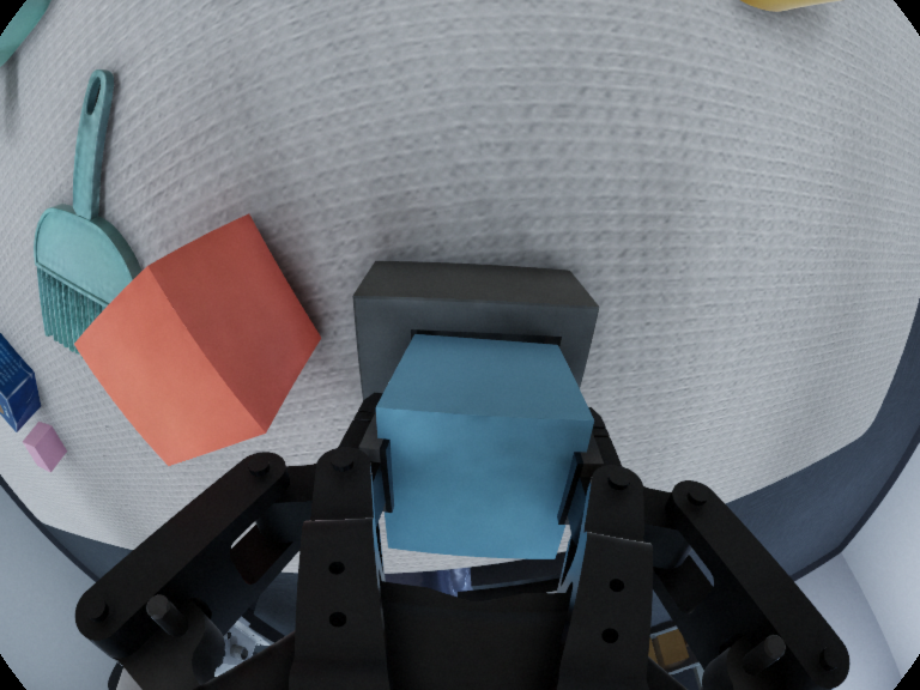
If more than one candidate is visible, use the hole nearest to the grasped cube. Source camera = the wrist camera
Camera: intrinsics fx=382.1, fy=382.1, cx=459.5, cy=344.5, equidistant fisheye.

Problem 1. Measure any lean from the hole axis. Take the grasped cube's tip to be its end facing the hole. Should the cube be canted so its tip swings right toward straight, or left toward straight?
Left
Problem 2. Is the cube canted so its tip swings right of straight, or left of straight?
Right
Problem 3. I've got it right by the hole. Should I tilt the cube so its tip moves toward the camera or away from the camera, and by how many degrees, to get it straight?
Tip toward the camera, 10°
